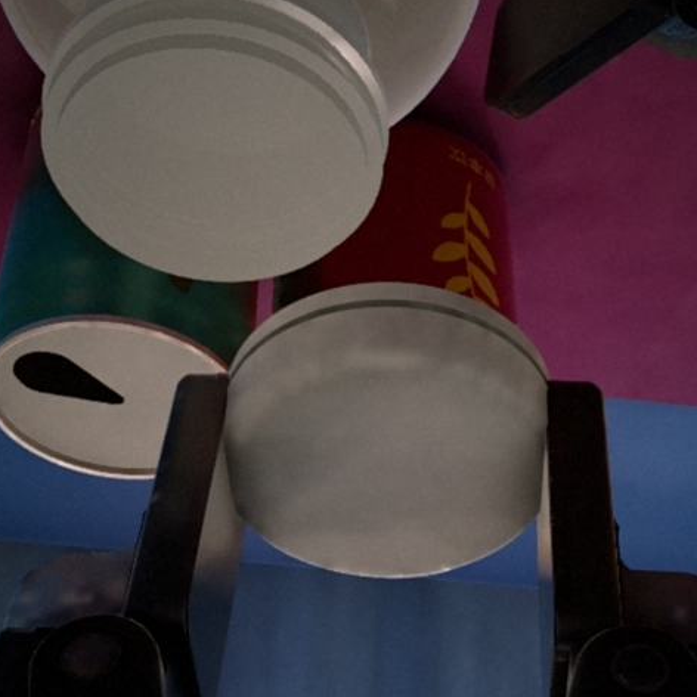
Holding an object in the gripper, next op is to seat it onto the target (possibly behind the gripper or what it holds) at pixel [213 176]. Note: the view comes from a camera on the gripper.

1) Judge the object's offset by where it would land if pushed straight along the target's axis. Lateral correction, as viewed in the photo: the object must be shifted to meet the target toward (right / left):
Left
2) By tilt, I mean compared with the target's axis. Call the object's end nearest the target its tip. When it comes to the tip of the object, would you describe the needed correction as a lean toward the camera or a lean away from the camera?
Toward
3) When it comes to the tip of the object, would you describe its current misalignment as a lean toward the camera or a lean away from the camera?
Away
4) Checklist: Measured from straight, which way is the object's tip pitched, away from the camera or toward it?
The tip is pitched 7° away from the camera.
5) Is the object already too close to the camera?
No
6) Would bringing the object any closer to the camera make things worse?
No
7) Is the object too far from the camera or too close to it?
Too far from the camera, by 20.2 mm.
